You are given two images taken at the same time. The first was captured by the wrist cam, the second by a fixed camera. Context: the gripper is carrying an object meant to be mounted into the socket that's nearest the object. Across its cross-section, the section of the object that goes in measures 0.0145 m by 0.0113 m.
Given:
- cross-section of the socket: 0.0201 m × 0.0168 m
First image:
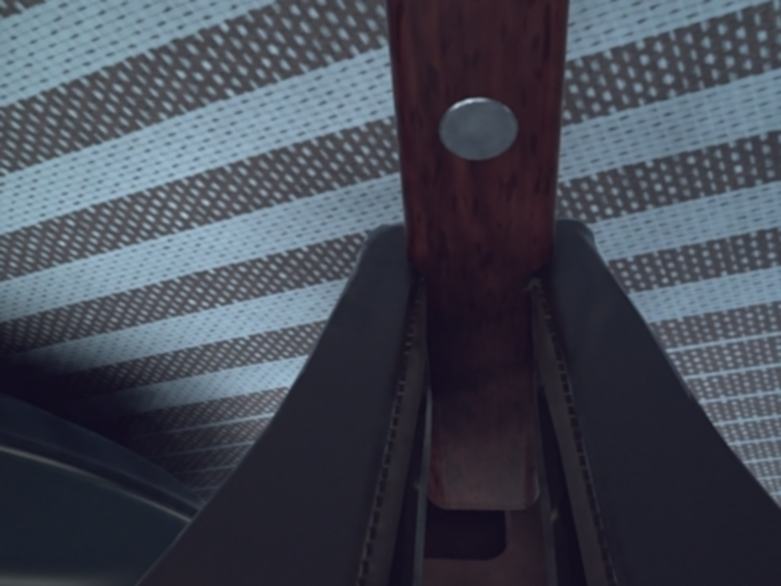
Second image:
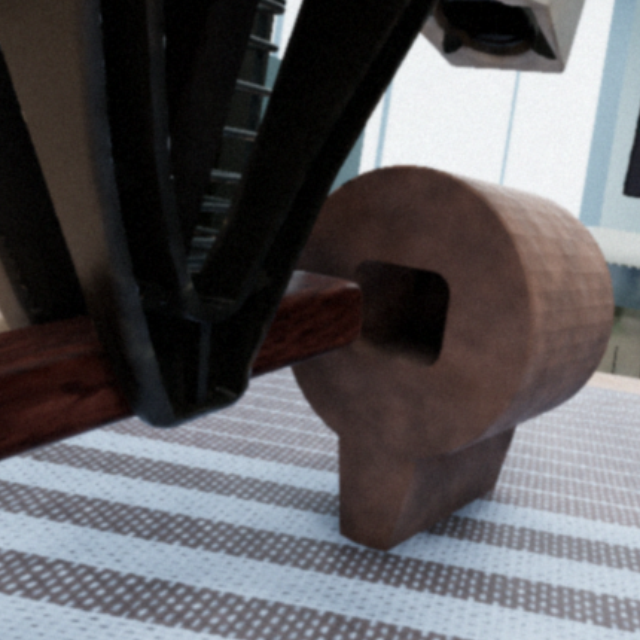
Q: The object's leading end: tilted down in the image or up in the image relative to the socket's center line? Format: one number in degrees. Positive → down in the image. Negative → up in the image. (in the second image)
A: -7.7
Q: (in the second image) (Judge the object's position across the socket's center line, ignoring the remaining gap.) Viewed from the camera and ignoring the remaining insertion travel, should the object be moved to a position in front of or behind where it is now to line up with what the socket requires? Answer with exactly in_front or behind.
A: in_front
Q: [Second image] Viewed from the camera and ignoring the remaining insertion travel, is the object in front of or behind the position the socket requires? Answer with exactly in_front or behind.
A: behind
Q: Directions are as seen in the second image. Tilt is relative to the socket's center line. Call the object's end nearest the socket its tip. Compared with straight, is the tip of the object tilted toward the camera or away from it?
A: The tip is tilted 1.6° toward the camera.
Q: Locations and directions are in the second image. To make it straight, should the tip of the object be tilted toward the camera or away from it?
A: The tip should be tilted 1.6° away from the camera.
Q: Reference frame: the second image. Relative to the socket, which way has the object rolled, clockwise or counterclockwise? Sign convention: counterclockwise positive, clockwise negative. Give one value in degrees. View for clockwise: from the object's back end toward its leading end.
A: 1.0
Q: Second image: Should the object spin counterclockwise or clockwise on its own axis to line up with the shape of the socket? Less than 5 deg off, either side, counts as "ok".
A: ok
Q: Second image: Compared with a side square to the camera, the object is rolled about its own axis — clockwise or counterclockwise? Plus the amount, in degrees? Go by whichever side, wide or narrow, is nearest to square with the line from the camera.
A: Clockwise, 22.3 deg
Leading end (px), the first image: (482, 478)
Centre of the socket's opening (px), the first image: (439, 499)
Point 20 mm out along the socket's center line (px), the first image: (433, 445)
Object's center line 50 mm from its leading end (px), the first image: (479, 204)
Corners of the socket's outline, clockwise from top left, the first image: (374, 443), (508, 446), (510, 561), (366, 556)
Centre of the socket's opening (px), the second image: (395, 312)
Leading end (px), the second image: (331, 305)
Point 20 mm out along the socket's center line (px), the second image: (323, 318)
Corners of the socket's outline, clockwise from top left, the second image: (356, 256), (452, 275), (437, 372), (342, 347)
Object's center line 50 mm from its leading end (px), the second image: (41, 384)
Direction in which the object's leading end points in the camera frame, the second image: [0.43, -0.13, 0.89]
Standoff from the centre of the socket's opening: 10 mm
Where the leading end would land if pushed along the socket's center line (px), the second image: (367, 303)
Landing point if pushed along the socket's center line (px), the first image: (482, 504)
